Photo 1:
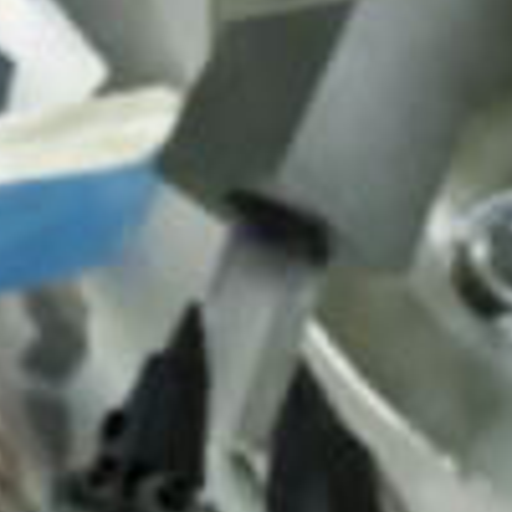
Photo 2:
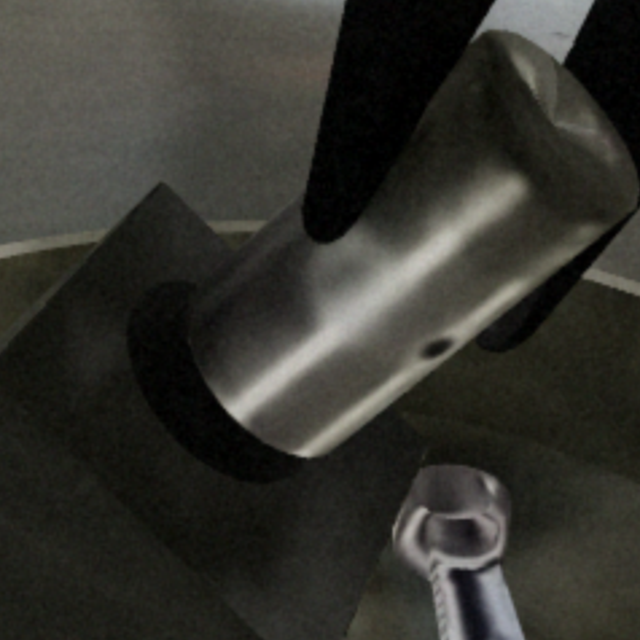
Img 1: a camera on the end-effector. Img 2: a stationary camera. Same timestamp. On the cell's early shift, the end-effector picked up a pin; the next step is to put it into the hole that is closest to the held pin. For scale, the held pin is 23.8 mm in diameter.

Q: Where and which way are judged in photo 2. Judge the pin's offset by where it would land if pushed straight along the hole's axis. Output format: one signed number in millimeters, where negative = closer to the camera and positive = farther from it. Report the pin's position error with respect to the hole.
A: 2.6
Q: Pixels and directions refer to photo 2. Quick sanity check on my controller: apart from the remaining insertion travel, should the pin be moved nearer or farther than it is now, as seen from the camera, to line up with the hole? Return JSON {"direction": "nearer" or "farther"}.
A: {"direction": "nearer"}
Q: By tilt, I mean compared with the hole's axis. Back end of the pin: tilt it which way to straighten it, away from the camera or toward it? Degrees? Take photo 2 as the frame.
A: Toward the camera, 5°
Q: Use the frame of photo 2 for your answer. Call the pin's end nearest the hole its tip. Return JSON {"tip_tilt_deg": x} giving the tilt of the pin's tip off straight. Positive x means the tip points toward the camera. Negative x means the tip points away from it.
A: {"tip_tilt_deg": 5}
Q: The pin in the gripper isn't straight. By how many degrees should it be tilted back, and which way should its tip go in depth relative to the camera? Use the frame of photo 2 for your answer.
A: 5°, tip away from the camera
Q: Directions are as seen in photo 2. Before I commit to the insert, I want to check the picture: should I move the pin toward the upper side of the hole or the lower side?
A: Move it toward the upper side in the picture.
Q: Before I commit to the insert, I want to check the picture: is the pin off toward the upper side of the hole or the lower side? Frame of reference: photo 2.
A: It's off toward the lower side in the picture.
